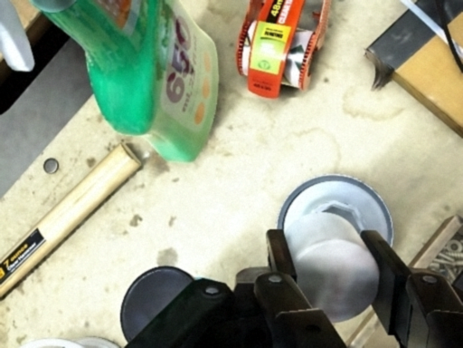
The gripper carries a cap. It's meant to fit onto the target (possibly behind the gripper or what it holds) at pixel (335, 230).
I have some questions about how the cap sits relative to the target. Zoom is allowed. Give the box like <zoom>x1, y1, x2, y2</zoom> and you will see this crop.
<zoom>260, 178, 430, 348</zoom>
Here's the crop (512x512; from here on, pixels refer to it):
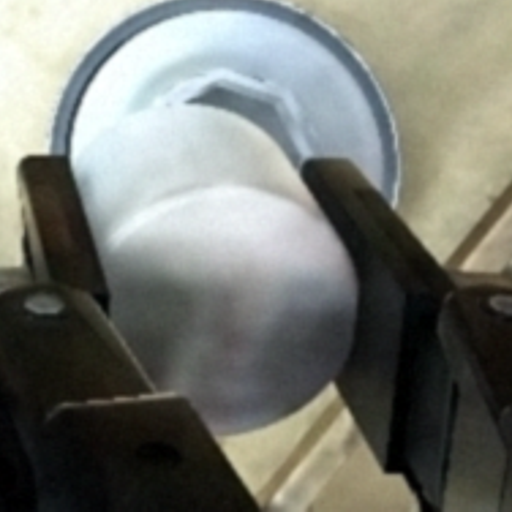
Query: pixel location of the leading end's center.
(177, 216)
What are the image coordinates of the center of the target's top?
(227, 160)
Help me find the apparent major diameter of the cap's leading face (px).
246 px
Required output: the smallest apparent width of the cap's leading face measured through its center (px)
218 px
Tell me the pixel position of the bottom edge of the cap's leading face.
(170, 323)
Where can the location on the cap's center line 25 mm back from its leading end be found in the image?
(219, 316)
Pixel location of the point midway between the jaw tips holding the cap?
(176, 222)
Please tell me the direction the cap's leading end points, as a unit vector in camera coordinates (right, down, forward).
[0.00, -0.29, 0.96]
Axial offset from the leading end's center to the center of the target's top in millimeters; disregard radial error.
Can't tell exactly from nearly end-on: about 14 to 35 mm. A look from the side would settle it.
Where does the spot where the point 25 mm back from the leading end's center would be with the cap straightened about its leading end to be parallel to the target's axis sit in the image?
(174, 224)
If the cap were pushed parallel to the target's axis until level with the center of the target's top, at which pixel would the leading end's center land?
(178, 211)
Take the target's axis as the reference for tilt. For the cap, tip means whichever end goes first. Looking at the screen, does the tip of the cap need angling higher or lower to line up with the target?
Lower
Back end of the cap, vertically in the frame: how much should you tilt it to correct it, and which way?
24.7°, up
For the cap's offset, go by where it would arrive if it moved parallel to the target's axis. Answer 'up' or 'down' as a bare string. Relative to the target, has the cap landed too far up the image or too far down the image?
down
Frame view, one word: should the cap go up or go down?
up
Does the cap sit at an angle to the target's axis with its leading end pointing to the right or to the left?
left
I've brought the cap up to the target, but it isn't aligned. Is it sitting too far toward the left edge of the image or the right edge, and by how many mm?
The left edge, 7.2 mm
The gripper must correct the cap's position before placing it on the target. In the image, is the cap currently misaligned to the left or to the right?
To the left
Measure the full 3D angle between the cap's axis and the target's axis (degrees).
27.3°
